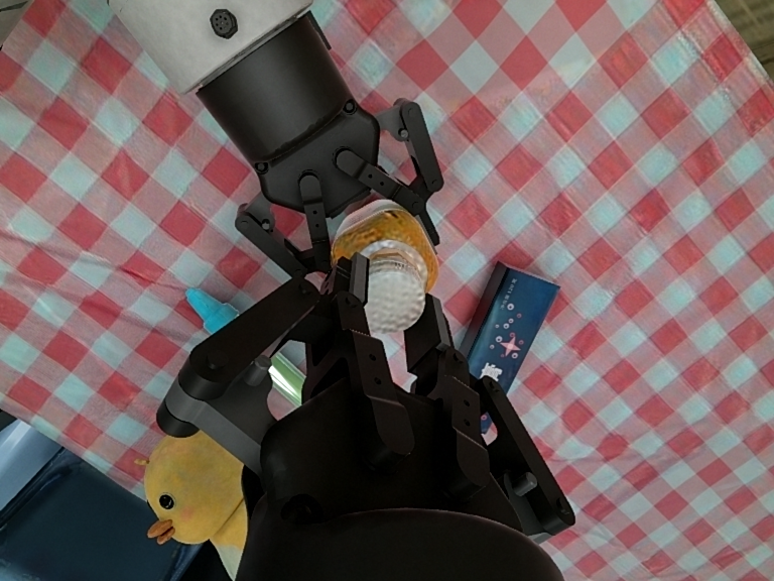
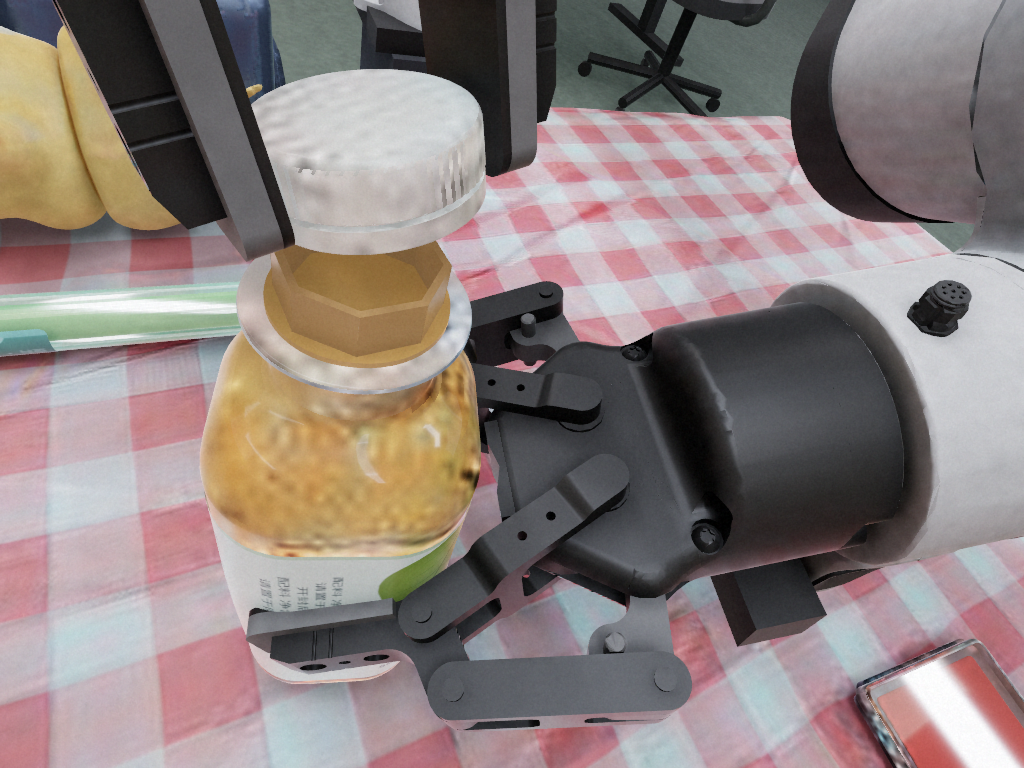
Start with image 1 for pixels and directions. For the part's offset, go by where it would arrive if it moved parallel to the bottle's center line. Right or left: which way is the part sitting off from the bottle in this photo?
left
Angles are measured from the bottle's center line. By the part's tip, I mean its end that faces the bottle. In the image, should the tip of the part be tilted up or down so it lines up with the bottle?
down
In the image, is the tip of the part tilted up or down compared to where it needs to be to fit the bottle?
up
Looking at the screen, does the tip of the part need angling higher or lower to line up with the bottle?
Lower
